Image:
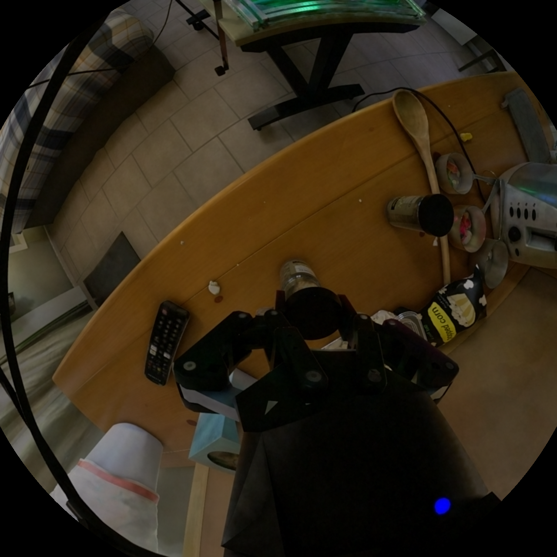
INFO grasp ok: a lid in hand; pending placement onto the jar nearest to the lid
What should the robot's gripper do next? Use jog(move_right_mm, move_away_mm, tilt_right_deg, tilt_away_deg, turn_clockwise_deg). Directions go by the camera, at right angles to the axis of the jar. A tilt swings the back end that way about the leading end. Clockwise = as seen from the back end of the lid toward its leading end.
jog(-4.5, 4.2, 7, -13, 0)
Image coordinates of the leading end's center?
x=312, y=310
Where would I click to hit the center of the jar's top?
x=303, y=300
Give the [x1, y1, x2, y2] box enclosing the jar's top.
[283, 281, 323, 318]
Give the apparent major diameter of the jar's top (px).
41 px
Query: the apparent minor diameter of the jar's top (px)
37 px
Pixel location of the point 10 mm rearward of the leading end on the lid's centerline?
x=313, y=319
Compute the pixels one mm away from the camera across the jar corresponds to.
1.0
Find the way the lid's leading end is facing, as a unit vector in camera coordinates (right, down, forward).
[0.03, -0.54, 0.84]
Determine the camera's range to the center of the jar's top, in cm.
19.0 cm
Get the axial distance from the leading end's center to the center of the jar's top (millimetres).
30.7 mm
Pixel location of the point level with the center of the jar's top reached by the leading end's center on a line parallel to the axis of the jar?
x=306, y=294
